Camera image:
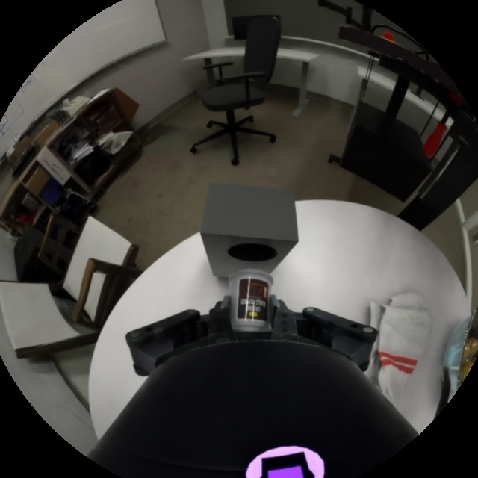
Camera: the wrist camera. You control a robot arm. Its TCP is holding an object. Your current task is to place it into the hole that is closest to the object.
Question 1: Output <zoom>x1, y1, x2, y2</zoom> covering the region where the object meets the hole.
<zoom>180, 210, 320, 350</zoom>
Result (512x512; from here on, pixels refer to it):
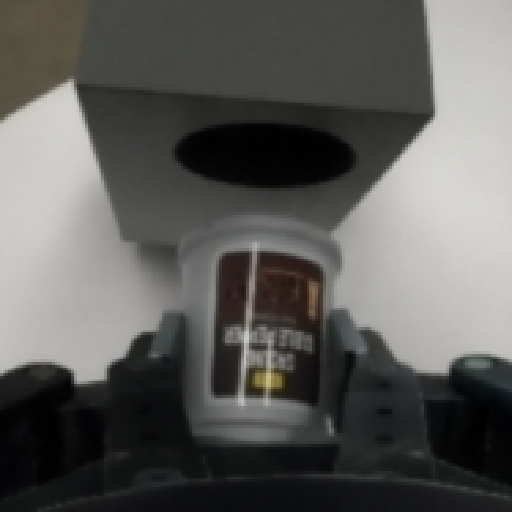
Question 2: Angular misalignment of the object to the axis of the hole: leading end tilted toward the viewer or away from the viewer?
Away
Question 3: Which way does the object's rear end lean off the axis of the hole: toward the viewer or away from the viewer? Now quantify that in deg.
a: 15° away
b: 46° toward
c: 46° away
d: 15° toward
d
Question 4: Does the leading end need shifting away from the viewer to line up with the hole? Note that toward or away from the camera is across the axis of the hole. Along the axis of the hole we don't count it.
No
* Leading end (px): [260, 255]
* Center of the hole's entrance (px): [265, 159]
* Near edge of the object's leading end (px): [262, 212]
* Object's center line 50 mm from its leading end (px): [250, 434]
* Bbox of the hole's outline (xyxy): [173, 122, 357, 188]
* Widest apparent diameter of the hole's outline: 183 px
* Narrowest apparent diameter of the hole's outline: 65 px
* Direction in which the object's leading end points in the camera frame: [0.08, -0.76, 0.64]
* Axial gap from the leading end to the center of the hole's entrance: 19 mm
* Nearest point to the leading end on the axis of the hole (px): [261, 232]
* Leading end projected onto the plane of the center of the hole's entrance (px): [263, 190]
